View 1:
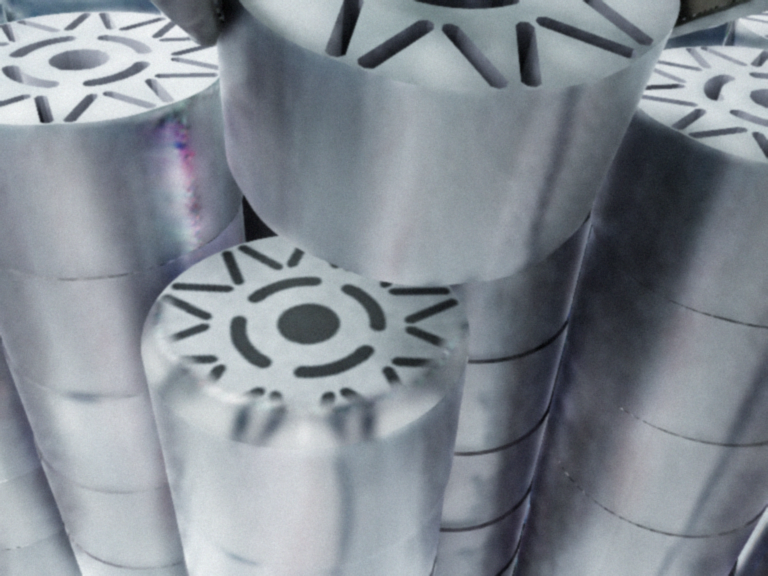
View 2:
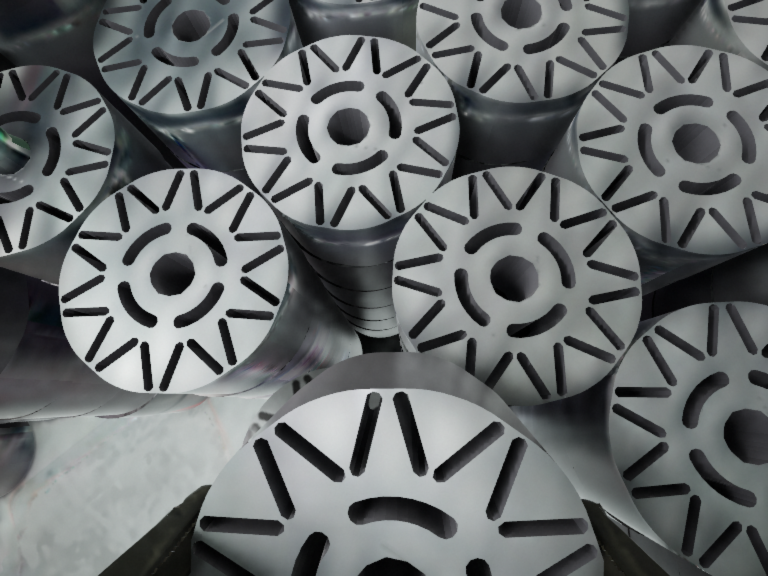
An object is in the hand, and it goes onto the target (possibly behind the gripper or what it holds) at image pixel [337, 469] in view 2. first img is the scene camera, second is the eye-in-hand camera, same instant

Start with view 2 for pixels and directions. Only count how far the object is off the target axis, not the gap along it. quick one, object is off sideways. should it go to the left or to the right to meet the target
to the left

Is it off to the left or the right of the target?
right

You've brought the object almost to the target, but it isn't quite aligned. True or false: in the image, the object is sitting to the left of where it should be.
False

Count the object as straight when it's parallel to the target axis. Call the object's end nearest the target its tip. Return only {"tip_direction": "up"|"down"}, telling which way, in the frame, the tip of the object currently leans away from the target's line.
{"tip_direction": "up"}

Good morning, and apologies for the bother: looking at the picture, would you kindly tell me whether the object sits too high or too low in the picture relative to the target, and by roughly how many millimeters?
Too high, by 2 mm

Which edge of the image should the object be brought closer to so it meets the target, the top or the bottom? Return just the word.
bottom
